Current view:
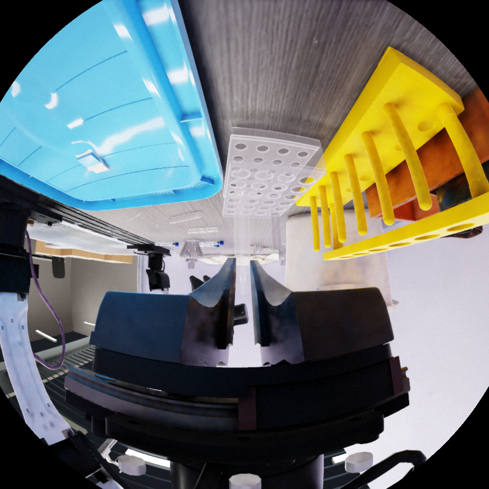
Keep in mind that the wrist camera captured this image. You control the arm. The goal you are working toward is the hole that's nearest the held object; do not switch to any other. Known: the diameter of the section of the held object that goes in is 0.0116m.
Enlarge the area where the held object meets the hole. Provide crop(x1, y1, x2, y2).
crop(170, 150, 290, 270)
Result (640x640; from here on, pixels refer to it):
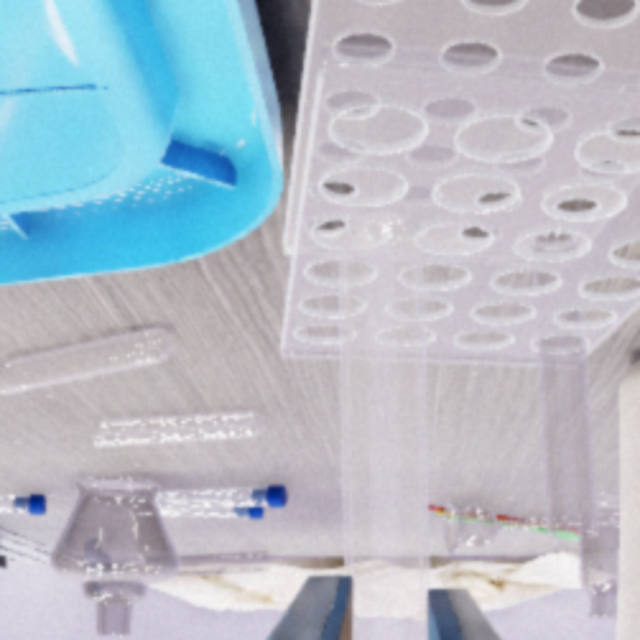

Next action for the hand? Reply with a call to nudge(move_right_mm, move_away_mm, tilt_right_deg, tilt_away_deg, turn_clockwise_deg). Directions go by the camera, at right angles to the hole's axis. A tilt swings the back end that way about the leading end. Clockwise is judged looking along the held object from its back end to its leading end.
nudge(-0.2, 1.7, -1, -15, 0)

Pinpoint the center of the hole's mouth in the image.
[378, 131]

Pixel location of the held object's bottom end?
[379, 210]

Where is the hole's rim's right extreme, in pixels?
[426, 131]

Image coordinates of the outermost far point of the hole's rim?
[378, 153]

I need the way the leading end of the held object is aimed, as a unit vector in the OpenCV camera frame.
[-0.02, -0.99, -0.10]

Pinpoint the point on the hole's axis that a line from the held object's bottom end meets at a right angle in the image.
[378, 215]

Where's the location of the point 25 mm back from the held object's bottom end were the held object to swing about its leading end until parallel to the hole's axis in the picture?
[380, 383]

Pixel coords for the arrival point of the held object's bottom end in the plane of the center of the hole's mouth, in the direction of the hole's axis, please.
[379, 125]

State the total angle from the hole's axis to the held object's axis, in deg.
15
